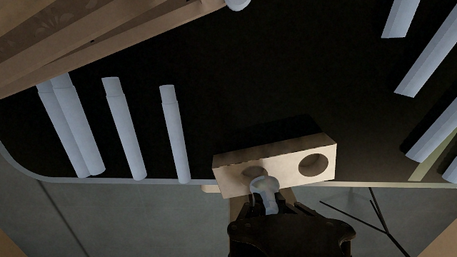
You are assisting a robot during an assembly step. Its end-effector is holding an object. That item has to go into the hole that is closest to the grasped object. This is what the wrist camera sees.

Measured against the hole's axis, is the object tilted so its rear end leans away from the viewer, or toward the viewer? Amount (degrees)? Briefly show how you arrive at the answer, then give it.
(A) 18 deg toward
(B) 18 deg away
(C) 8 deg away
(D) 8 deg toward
Leading end at x=264, y=185
30 mm back along its center line: x=269, y=209
If it were straight, that would be at x=270, y=207
The difference has a component of 2.8 px away from the viewer
At about 0.64 px/mm, that's 2.8 / 0.64 = 4.4 mm
Its rear end leans asin(4.4 / 30) = 8° that way, so its leading end points toward the viewer
So: C

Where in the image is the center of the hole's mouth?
x=253, y=176

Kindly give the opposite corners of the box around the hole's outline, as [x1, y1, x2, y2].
[239, 165, 268, 187]

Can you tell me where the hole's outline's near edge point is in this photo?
x=251, y=165

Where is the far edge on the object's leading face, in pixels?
x=266, y=193

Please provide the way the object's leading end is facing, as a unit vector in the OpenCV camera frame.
[-0.02, -0.57, 0.82]

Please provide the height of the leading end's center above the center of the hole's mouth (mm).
16.6 mm

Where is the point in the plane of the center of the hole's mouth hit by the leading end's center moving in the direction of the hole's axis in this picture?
x=261, y=175
